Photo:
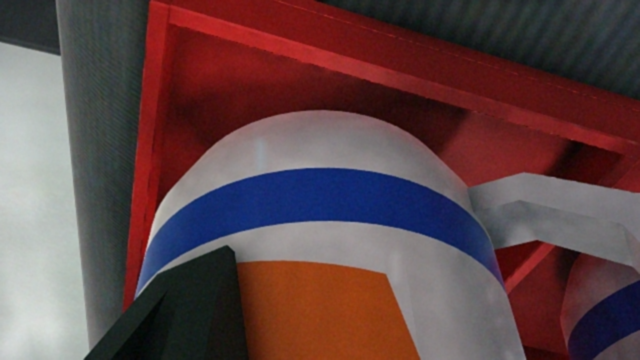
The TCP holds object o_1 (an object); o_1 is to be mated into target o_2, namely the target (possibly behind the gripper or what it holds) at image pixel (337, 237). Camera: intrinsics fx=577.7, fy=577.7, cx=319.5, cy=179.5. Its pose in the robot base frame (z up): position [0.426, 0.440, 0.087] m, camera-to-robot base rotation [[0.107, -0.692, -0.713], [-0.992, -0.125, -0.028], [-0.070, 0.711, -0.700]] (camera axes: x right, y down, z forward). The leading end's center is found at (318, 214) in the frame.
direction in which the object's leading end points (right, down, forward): [-0.02, -0.71, 0.71]
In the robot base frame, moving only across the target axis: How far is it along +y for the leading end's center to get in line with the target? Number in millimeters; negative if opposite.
-4.7
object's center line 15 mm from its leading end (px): (319, 282)
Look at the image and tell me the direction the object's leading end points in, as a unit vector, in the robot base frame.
[-0.02, 0.09, -1.00]
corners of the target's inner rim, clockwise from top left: (167, 21), (626, 155), (433, 359), (135, 295)
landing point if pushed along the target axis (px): (319, 200)
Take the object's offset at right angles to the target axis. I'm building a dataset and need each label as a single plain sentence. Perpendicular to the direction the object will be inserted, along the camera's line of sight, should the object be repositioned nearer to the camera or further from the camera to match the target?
It should be repositioned further from the camera.
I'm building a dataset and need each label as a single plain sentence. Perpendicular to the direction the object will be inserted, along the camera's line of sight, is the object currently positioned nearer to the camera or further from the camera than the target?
It is positioned nearer to the camera.
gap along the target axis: 3.5 mm
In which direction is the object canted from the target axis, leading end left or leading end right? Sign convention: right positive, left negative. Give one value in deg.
-5
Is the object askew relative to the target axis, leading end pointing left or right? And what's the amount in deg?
left, 5 degrees
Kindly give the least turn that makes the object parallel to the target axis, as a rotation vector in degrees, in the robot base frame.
[-5, -1, 0]
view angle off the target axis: 51 degrees
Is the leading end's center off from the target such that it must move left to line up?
no
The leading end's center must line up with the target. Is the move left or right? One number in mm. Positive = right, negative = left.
+4.0
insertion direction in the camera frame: [0.07, -0.71, 0.70]
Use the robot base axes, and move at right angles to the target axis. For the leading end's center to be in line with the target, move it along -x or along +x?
-x
